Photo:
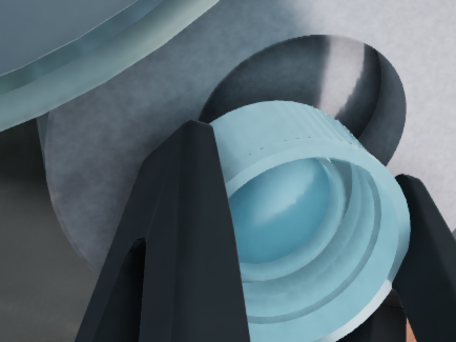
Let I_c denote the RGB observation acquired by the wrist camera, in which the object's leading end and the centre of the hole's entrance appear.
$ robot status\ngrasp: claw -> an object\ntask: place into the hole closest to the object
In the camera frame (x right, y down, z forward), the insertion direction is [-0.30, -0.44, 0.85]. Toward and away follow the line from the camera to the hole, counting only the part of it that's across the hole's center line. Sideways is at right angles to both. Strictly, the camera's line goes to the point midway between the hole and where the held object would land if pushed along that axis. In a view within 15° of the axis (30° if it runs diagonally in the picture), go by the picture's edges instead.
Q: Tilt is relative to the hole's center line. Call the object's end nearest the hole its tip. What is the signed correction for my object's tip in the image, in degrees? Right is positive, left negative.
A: 5°
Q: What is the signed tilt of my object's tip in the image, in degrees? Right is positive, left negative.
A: -5°
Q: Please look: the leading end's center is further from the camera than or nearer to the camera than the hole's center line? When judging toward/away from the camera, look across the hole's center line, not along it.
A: Further
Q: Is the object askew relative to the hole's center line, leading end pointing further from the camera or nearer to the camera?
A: Further
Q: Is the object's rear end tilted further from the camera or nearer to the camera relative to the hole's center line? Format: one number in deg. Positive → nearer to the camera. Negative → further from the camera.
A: +5
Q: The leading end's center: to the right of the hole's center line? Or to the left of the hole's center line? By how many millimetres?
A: 9 mm left
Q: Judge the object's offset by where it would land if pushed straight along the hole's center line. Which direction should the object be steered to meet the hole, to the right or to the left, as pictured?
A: It should be steered to the right.
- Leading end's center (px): (260, 194)
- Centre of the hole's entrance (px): (302, 133)
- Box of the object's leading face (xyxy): [158, 97, 356, 285]
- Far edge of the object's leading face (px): (301, 266)
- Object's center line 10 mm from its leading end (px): (284, 231)
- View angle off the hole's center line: 39°
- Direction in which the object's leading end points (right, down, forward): [-0.34, -0.32, 0.88]
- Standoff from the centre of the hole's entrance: 3 mm
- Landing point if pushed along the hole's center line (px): (254, 181)
